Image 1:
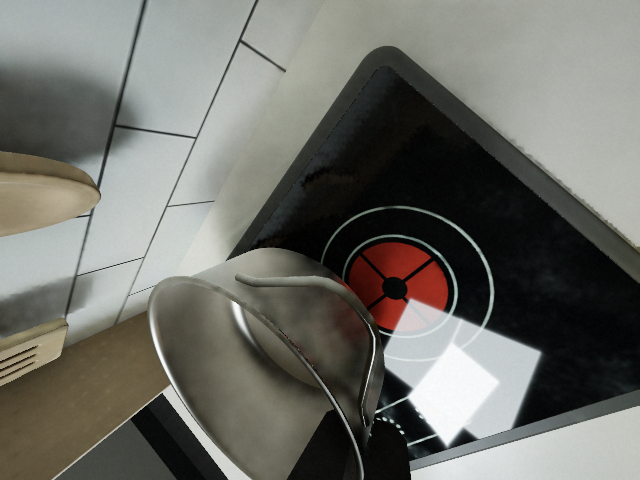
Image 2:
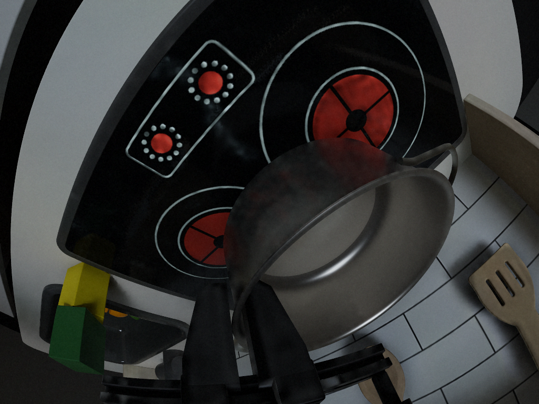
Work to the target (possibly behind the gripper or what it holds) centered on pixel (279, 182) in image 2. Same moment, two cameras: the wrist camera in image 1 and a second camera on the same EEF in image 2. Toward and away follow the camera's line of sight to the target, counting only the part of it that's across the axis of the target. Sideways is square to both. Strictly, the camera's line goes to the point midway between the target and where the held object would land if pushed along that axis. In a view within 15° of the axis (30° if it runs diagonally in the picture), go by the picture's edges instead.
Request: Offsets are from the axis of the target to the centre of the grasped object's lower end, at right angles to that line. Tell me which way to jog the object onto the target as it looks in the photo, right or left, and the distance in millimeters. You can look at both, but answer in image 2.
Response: Left, 8 millimeters
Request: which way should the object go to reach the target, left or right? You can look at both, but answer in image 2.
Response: left
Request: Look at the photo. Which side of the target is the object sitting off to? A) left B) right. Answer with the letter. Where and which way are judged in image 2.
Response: B
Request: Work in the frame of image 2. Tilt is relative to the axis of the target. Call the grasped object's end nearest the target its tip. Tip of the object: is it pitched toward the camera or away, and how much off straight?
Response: Away, 3°
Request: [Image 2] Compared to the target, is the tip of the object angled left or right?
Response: Left.
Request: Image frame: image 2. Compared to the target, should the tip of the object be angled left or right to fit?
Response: Right.
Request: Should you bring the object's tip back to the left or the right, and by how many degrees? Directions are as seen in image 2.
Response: The right, 8°
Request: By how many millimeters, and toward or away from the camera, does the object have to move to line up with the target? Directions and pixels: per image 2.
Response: 24 mm toward the camera.
